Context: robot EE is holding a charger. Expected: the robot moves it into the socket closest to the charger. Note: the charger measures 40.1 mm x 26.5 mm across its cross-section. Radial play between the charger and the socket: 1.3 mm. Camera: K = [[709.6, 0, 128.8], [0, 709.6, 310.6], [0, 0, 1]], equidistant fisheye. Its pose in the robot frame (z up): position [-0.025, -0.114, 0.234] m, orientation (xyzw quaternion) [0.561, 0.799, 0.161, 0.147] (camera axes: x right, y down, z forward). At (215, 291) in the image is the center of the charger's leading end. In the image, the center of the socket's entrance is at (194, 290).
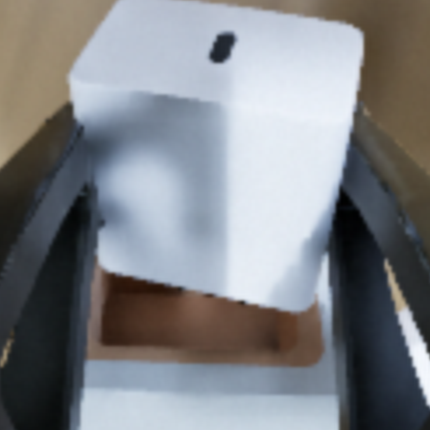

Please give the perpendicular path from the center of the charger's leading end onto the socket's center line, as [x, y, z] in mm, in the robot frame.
[0.2, -4.2, -2.1]
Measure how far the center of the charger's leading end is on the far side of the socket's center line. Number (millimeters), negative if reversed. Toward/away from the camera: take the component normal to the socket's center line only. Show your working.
Leading end at (215, 291), socket at (194, 290)
Gap along the axis ≈ 3.3 mm
Pushed straight in, it lands at (214, 300)
Its miss has a component of 7.8 px towards the camera
Scale that way ≈ 3.81 px/mm
Offset = 7.8 / 3.81 = 2.0 mm
=> -2.0
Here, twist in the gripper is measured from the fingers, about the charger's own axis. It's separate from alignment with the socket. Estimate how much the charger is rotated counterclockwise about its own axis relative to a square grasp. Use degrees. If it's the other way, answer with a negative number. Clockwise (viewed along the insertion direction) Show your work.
Across its leading end, its midline runs from (182, 283) to (249, 298)
Square in the fingers, that would run from (181, 290) to (250, 291)
So it's rolled about 15° clockwise
=> -15
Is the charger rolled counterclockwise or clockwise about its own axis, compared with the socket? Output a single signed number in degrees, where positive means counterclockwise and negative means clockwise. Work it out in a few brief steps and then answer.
Across its leading end, its midline runs from (182, 283) to (249, 298)
Matched to the socket, that would run from (181, 290) to (250, 291)
So it's rolled about 15° clockwise
=> -15
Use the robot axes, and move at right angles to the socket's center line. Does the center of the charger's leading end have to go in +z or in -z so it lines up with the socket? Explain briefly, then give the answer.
Move right ≈ -4.3 mm, along [-0.27, 0.96, 0.09]
Move away from the camera ≈ 2.0 mm, along [-0.50, -0.06, -0.87]
z: -4.3 × 0.09 + 2.0 × -0.87 = -2.1 mm
=> -z
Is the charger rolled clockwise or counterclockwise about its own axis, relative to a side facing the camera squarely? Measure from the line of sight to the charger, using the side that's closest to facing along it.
clockwise
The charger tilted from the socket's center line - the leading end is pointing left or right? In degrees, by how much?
3° right
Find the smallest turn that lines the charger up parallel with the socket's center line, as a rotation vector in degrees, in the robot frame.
[-1, 0, -3]
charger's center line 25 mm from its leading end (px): (218, 205)
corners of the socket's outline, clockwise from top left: (99, 235), (289, 242), (300, 352), (87, 345)
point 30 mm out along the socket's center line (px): (203, 189)
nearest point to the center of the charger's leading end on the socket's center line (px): (195, 280)
